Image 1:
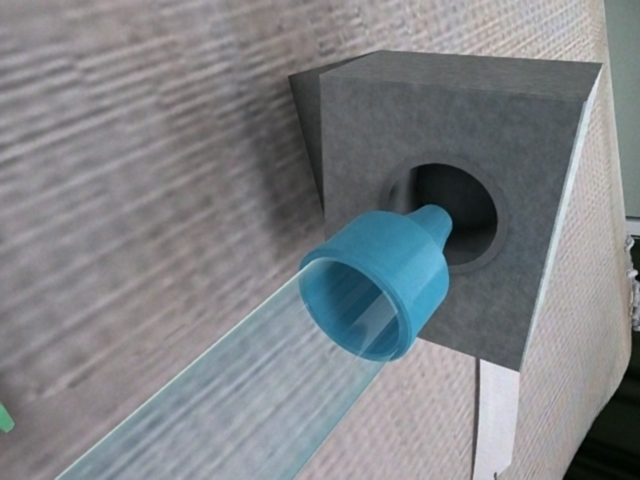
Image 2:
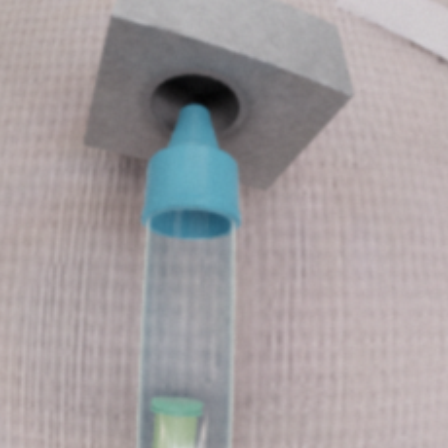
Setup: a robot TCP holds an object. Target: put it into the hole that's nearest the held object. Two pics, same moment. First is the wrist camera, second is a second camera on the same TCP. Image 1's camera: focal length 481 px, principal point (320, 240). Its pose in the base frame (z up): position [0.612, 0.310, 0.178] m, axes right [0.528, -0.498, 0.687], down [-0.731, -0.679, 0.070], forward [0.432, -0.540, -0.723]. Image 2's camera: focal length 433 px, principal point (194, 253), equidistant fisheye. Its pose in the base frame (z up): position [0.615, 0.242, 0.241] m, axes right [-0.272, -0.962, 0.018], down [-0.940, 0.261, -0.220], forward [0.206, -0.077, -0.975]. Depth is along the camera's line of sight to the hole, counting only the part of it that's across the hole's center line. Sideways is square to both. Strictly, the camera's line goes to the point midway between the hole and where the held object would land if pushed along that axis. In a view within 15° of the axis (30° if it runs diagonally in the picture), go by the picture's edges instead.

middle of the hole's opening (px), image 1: (439, 216)
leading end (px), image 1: (436, 219)
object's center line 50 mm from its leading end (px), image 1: (344, 314)
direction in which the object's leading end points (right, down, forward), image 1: [0.61, -0.50, 0.62]
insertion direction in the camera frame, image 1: [0.51, -0.46, 0.73]
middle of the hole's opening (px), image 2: (194, 107)
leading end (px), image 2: (194, 111)
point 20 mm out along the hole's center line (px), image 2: (190, 146)
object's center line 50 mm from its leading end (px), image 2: (190, 231)
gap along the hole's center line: 1.7 mm
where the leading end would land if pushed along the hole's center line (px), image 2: (195, 108)
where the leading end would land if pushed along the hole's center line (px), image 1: (438, 217)
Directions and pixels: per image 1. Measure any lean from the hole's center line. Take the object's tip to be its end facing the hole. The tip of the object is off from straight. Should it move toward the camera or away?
away
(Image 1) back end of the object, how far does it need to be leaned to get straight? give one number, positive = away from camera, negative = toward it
-7.8°
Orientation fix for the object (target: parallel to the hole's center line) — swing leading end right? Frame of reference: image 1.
no
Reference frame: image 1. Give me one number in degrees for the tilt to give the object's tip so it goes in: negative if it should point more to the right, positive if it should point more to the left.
+3.9°
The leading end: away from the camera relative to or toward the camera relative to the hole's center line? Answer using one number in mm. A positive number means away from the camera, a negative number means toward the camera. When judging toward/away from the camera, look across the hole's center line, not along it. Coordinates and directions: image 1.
+0.5
